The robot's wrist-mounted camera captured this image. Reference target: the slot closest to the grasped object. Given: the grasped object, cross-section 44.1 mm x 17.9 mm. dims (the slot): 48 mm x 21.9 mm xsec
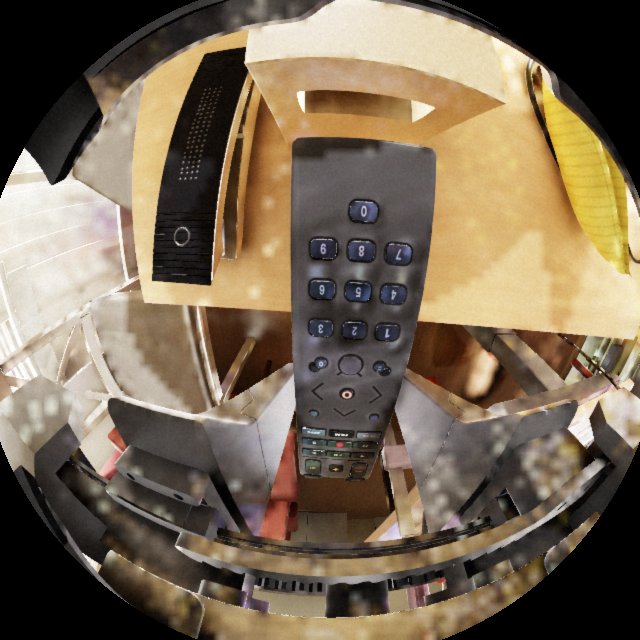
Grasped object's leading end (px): (364, 145)
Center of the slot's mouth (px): (364, 105)
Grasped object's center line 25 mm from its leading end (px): (361, 216)
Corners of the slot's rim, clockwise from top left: (296, 90), (437, 106), (414, 123), (300, 113)
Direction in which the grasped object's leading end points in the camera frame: [0.03, -0.90, -0.43]
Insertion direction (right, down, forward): [0.01, -0.89, -0.45]
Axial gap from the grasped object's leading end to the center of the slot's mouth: 20.1 mm
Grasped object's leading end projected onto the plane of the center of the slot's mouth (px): (363, 94)
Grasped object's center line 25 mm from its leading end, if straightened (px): (362, 216)

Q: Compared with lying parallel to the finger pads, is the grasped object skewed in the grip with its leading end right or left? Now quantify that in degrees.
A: 0°

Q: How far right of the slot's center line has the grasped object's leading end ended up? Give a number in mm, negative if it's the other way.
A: -0.3

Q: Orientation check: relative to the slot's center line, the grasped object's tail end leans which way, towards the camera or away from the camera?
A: Towards

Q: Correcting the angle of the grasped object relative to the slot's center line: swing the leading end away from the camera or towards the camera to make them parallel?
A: Towards

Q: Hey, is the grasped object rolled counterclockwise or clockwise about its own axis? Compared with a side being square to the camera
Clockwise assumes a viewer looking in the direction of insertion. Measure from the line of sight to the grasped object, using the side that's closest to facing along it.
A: Clockwise

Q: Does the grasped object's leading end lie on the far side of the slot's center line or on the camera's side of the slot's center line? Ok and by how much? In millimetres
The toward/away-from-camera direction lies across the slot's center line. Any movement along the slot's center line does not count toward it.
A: 9.2 mm to the camera's side

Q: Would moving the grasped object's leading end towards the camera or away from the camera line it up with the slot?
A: Away

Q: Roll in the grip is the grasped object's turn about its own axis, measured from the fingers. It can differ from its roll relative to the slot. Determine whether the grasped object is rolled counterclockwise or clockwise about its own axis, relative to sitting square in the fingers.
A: Counterclockwise

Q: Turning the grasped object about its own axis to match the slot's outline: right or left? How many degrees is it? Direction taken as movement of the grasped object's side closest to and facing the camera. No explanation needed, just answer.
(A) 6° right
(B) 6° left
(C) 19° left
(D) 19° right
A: A

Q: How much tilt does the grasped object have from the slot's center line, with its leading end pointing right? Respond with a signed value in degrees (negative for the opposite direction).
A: 1

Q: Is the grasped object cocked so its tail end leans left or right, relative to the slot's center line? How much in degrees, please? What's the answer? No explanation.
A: 1° left
